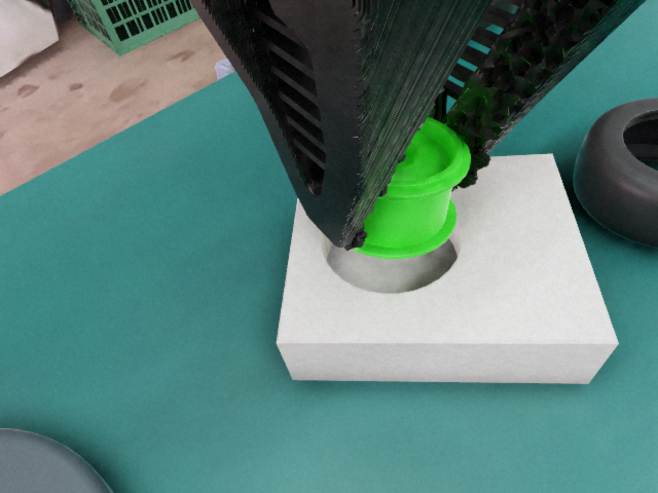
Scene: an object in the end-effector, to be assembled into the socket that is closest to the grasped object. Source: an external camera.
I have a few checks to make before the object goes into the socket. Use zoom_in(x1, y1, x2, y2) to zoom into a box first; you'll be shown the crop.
zoom_in(260, 100, 510, 350)
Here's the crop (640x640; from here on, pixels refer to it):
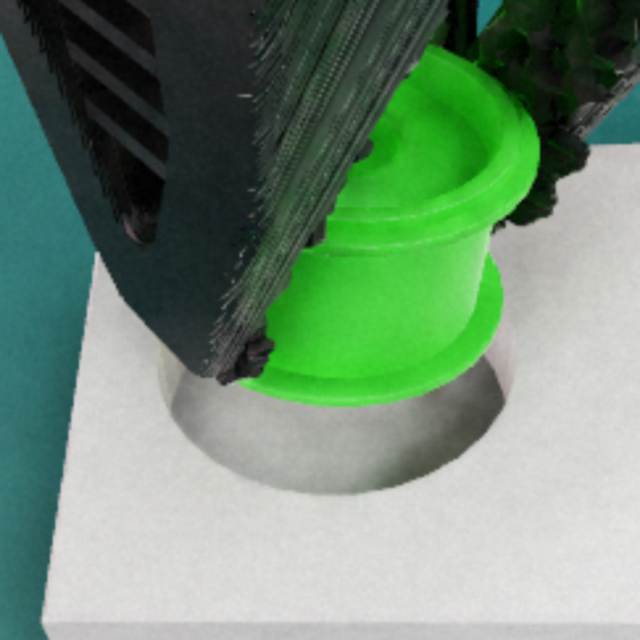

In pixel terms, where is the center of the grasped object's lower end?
(328, 296)

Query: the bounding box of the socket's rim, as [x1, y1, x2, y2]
[156, 220, 517, 495]

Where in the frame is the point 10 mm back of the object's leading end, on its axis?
(336, 218)

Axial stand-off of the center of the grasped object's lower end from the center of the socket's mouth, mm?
7.8 mm

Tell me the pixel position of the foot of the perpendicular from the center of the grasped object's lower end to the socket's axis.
(330, 296)

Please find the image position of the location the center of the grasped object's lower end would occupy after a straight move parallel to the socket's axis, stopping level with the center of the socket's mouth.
(330, 344)

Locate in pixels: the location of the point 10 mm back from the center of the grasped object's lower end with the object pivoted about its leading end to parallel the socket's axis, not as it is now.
(325, 226)

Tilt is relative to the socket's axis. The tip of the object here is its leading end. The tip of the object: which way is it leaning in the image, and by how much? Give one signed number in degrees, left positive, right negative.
6°

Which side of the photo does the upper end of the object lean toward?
The right.

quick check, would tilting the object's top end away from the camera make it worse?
yes

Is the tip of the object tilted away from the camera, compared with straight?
No
